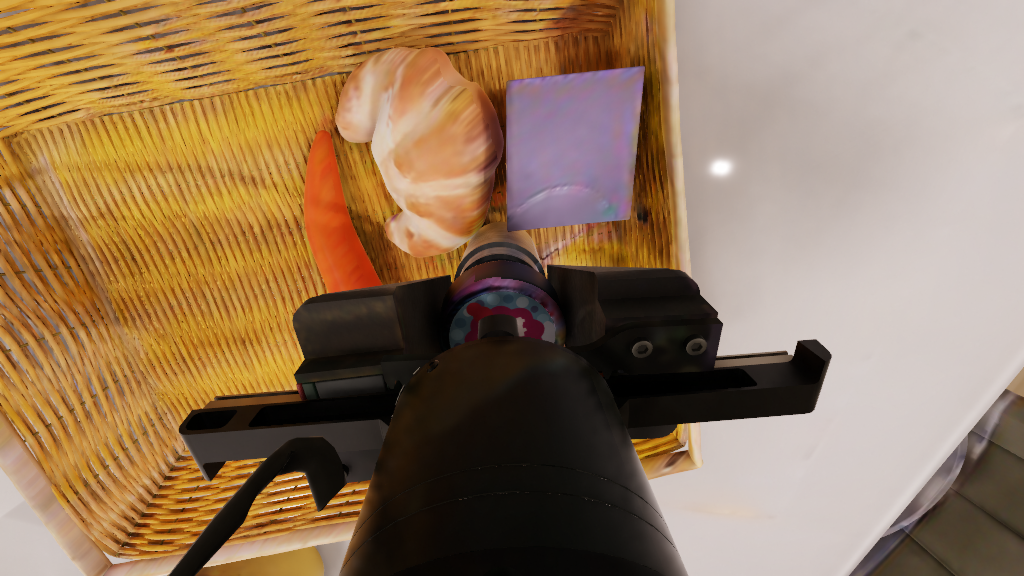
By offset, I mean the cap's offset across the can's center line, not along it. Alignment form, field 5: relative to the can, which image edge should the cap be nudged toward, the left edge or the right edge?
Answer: Left edge
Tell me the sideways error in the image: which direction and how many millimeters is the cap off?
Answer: Right, 0.8 mm
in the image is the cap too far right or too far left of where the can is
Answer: too far right
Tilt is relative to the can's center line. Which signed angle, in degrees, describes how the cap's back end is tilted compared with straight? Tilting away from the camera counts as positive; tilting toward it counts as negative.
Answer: +7.8°
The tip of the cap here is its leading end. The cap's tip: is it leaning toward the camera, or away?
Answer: toward
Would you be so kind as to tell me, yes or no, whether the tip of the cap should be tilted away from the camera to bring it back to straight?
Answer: Yes
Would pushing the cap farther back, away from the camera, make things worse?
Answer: Yes
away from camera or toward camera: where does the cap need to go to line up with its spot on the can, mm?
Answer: toward camera, 3.1 mm
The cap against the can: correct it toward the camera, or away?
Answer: toward the camera
